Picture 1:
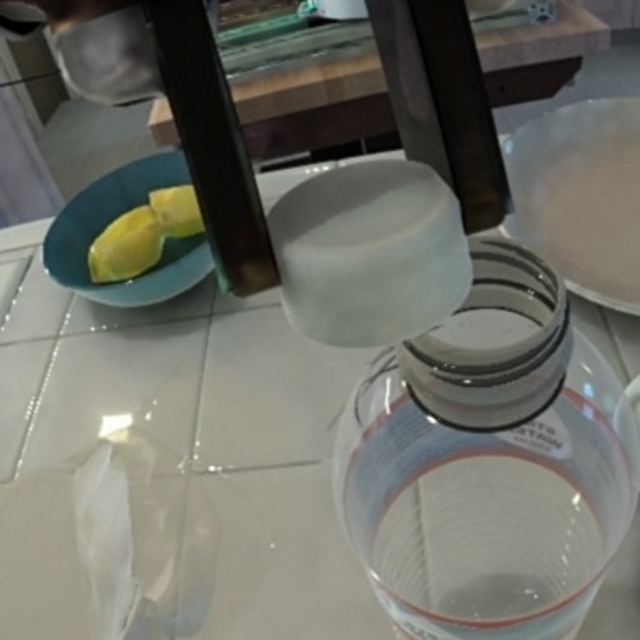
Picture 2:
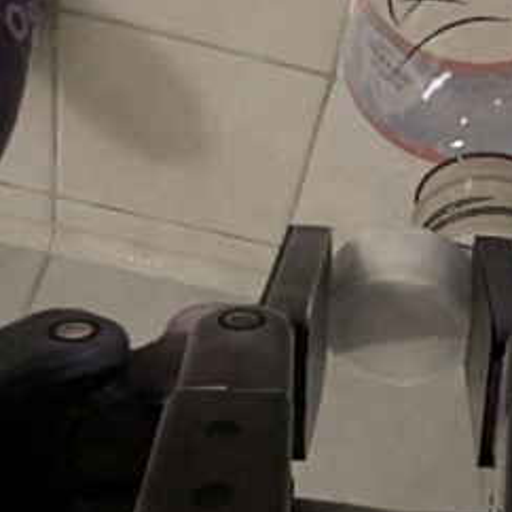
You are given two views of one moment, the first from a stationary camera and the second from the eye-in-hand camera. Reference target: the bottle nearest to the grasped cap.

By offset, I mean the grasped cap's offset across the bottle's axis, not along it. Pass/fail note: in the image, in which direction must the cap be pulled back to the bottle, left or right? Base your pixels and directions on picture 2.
Right
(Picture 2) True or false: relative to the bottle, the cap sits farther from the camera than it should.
False
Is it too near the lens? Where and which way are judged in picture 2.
Yes
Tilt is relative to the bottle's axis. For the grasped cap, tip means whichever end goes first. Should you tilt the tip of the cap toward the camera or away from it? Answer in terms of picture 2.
toward
